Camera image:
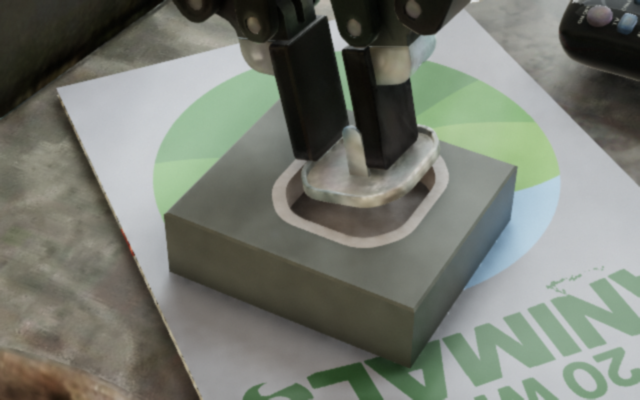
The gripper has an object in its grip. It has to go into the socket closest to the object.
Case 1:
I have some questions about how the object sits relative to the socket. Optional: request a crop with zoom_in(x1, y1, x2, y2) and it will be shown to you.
zoom_in(200, 30, 510, 340)
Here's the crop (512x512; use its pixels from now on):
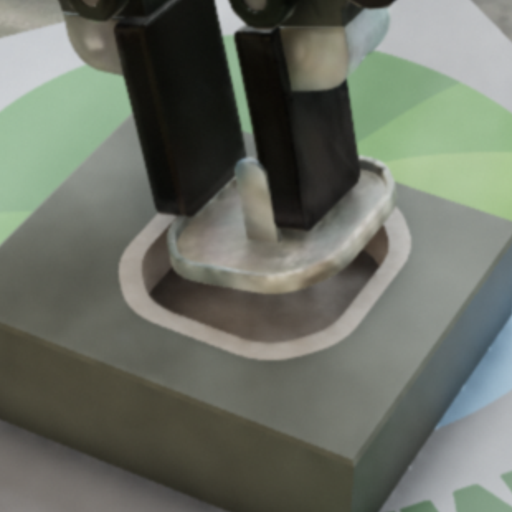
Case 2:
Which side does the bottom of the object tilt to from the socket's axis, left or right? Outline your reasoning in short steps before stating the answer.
Bottom at (283, 226)
10 mm back along its center line: (274, 176)
If it were straight, that would be at (285, 180)
The difference has a component of 11.3 px left
At about 5.95 px/mm, that's 11.3 / 5.95 = 1.9 mm
Its top leans asin(1.9 / 10) = 11° that way, so its bottom points right
=> right
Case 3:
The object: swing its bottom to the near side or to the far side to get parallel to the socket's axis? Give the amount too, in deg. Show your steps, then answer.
If it were straight, the object would be seen about 51° from end-on
It's seen about 59° from end-on
Its top leans 59 - 51 = 8° to the far side, so its bottom points to the near side
=> 8° to the far side
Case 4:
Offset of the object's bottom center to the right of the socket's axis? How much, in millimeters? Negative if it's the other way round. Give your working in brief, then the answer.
Bottom at (283, 226), socket at (266, 254)
Gap along the axis ≈ 4.5 mm
Pushed straight in, it lands at (283, 246)
Its miss has a component of 16.7 px right
Scale that way ≈ 5.82 px/mm
Offset = 16.7 / 5.82 = 2.9 mm
=> 2.9
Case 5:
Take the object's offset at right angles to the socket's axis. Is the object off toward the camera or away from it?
away
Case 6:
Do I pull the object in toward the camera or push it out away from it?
Pull it in toward the camera, 2.2 mm.
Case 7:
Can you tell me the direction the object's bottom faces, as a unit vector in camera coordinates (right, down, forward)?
[0.18, 0.83, 0.53]
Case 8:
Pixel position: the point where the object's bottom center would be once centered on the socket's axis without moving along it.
(266, 233)
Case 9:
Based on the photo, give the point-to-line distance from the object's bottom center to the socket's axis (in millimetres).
3.6
